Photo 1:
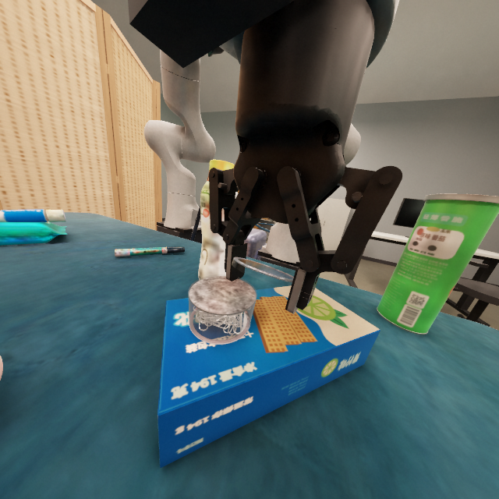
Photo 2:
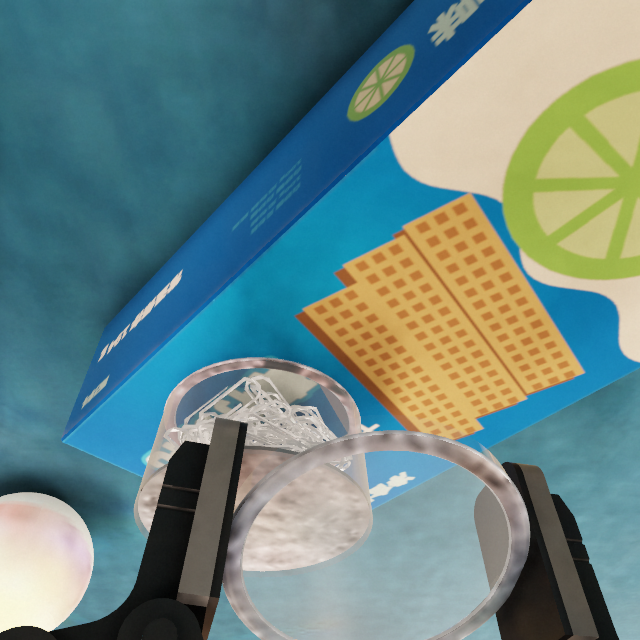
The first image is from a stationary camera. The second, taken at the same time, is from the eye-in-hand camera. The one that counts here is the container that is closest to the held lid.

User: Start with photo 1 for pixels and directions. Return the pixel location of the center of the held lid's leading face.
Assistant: (263,274)

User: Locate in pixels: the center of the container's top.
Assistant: (223,291)

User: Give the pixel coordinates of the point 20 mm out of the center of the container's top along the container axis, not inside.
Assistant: (226,270)

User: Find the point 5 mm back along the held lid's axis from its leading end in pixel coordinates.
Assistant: (265,269)

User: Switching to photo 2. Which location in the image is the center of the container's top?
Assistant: (254,518)

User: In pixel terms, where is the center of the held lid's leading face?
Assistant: (372,540)

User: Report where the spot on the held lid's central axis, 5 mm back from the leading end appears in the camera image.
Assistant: (376,559)

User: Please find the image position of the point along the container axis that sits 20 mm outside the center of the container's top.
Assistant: (247,600)

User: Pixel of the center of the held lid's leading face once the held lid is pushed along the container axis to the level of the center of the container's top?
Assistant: (367,469)

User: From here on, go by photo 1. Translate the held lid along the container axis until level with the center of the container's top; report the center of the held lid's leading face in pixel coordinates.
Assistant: (260,290)

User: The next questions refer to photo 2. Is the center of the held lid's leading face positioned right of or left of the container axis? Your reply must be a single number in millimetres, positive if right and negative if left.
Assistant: +26.4

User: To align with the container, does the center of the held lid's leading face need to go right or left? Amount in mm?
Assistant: 26.4 mm left

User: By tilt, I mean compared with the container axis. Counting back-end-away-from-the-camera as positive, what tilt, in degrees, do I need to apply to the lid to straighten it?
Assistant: 18 degrees

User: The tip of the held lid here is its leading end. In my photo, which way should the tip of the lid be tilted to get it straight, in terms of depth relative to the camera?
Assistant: Toward the camera

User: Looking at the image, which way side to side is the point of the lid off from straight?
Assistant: Left

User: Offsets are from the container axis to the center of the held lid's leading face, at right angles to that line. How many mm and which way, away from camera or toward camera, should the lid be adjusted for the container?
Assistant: 21.4 mm away from the camera.

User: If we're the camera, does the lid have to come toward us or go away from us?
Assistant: away from us

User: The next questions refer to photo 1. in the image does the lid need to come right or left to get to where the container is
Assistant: left

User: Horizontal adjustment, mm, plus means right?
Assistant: -32.4 mm
